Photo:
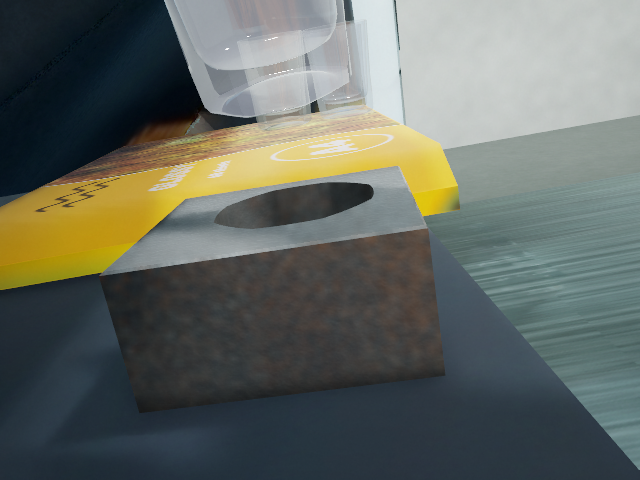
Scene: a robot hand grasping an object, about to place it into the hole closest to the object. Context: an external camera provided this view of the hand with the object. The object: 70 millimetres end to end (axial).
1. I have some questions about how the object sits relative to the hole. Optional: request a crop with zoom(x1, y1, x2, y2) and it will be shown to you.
zoom(50, 0, 440, 390)
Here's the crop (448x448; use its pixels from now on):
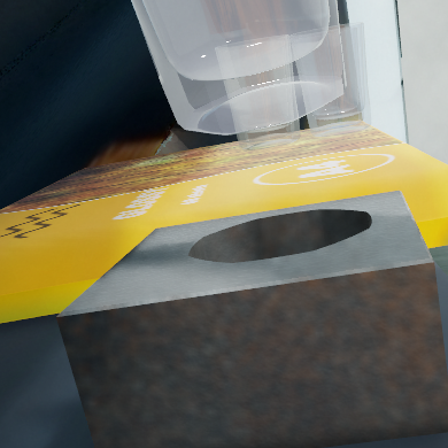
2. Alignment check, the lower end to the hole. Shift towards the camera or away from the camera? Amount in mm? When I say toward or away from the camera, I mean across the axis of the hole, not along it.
Towards, 7.5 mm
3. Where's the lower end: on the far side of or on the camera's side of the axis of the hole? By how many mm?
Far side, 7.5 mm
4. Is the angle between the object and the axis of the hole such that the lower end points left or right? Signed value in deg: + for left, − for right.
-4
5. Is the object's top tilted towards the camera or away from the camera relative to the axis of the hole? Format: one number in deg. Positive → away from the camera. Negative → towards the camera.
-13
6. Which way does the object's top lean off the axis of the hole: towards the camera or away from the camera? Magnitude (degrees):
Towards, 13°
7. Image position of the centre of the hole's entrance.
(281, 232)
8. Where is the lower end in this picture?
(265, 105)
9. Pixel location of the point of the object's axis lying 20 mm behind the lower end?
(244, 21)
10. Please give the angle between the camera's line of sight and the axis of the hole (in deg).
77°
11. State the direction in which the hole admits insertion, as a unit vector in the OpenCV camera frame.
[0.17, 0.94, 0.29]
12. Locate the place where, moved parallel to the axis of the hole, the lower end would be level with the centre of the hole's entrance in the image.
(287, 225)
